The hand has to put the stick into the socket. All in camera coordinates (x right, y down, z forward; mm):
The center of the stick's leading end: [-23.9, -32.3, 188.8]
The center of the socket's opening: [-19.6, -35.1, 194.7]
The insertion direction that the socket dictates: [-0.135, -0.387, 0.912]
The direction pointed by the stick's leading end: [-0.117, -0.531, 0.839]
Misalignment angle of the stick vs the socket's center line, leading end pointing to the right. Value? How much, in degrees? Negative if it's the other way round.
1

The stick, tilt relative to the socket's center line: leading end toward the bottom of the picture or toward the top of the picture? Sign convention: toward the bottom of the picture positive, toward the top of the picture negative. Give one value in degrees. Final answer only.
-9

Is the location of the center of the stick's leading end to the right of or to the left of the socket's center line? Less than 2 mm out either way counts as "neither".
Left
